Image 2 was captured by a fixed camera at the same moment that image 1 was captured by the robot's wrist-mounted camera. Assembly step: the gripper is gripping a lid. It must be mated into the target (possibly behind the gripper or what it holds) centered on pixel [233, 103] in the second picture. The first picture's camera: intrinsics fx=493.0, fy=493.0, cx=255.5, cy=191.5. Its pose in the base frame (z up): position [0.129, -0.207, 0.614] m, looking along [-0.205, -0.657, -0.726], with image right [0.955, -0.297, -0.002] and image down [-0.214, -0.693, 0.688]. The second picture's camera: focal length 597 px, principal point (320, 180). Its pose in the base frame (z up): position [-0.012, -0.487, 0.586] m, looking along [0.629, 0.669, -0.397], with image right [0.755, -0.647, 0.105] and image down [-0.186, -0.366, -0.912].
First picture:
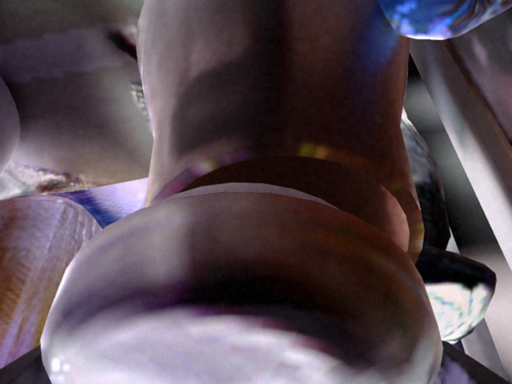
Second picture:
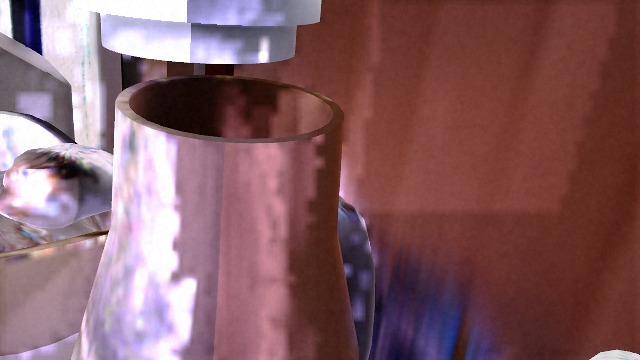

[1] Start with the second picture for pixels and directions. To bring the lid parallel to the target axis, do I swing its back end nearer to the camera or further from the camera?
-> nearer
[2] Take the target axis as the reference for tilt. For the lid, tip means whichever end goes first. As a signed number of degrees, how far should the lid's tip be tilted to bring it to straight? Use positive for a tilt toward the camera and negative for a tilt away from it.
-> -4°
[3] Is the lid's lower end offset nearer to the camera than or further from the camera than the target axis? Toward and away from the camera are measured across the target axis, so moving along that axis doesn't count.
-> further
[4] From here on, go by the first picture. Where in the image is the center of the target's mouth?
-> (281, 252)
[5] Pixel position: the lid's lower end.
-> (244, 286)
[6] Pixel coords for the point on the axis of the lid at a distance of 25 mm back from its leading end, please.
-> (242, 380)
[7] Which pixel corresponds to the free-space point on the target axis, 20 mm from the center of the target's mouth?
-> (283, 313)
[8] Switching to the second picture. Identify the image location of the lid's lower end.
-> (201, 47)
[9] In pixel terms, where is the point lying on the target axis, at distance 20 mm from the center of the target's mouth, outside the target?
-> (236, 47)
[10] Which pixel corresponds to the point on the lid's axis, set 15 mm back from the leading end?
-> (201, 2)
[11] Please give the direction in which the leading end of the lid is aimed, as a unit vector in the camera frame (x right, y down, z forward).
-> [-0.08, 0.94, 0.34]
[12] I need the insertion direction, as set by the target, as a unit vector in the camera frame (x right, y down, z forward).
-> [-0.11, 0.91, 0.40]
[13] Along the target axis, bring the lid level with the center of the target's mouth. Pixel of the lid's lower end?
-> (200, 96)
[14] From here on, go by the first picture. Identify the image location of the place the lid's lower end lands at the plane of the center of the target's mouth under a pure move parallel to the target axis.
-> (245, 231)
